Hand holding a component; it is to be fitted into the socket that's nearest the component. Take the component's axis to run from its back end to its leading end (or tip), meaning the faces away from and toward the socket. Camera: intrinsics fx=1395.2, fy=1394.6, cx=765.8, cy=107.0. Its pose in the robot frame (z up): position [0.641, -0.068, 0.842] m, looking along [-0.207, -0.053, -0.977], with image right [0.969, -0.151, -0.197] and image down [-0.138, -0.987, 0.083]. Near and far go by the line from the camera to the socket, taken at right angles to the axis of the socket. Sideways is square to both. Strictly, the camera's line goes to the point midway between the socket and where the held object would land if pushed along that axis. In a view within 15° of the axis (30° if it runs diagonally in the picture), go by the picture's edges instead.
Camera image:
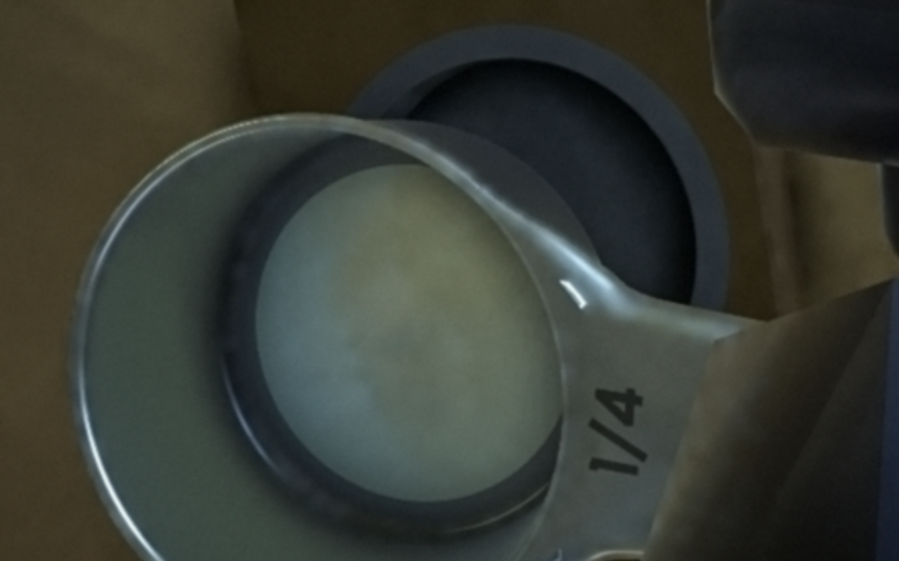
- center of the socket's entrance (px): [512, 246]
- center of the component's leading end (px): [414, 332]
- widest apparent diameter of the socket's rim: 378 px
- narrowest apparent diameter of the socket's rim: 351 px
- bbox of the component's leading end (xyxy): [222, 121, 618, 540]
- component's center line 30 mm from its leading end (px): [289, 401]
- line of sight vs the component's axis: 28 degrees
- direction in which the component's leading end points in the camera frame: [0.19, -0.08, 0.98]
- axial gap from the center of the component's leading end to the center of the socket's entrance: 36.2 mm
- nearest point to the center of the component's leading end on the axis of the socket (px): [404, 299]
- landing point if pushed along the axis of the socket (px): [521, 275]
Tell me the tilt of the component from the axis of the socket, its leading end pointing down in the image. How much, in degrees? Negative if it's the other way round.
0
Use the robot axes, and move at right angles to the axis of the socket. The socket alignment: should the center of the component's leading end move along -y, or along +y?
+y
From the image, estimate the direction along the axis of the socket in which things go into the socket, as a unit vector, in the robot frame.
[0.00, 0.00, -1.00]
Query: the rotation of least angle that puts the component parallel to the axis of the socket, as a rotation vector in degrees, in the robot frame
[0, 0, 0]
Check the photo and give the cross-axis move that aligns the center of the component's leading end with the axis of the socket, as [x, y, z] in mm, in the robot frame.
[-0.7, 4.4, 0.0]
